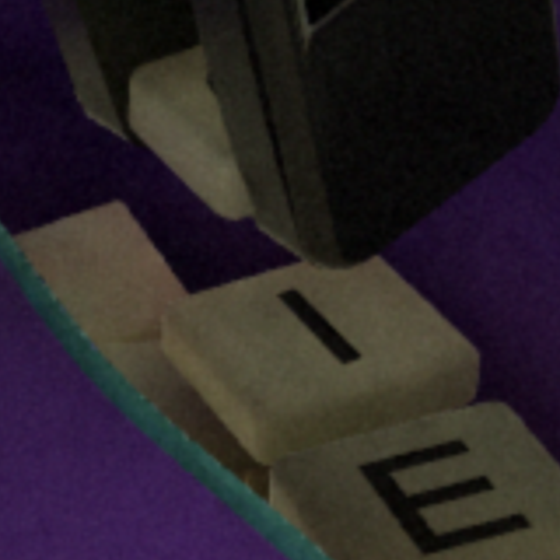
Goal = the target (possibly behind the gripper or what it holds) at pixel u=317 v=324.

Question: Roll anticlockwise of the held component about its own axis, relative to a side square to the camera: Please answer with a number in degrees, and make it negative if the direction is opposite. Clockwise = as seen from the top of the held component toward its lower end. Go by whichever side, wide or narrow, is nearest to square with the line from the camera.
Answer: 29
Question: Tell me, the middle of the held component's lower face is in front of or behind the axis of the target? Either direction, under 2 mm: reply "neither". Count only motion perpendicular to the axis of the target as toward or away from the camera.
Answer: in front
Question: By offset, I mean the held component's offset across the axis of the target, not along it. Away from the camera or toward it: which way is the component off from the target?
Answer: toward
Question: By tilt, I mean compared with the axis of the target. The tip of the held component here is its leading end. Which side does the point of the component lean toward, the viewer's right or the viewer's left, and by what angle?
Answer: The viewer's left, 3°
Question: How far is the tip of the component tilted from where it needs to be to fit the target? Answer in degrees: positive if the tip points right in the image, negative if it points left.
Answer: -3°
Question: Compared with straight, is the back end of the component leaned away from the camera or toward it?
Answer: Away from the camera
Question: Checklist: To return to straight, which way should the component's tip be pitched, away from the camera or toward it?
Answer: The tip should be pitched 2° away from the camera.
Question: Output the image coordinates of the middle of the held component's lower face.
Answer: (283, 136)
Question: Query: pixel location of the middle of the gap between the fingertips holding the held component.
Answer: (316, 118)
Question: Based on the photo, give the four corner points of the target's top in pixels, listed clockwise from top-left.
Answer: (154, 300), (366, 233), (490, 350), (263, 423)
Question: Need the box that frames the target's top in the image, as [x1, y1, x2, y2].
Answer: [154, 233, 490, 423]
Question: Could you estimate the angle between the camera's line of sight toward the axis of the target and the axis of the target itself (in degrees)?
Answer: 56
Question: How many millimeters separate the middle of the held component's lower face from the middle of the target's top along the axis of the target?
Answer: 19.1 mm
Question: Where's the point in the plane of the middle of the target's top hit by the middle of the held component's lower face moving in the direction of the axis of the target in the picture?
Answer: (280, 360)
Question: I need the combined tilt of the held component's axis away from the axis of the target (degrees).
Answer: 3
